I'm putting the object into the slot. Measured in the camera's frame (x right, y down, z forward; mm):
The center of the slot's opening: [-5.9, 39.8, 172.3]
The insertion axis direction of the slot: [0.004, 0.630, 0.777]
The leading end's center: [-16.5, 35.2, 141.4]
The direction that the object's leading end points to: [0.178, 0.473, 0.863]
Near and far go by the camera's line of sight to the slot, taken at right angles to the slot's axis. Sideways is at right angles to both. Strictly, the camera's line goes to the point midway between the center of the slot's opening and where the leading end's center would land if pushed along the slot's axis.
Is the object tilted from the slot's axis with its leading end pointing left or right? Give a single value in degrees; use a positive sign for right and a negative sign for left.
12

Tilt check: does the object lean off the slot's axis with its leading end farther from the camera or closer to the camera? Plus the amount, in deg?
Farther, 8°

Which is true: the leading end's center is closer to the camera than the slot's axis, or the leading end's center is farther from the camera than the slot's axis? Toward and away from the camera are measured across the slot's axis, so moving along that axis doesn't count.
Closer

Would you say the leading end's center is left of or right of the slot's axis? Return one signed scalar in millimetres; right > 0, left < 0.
-13
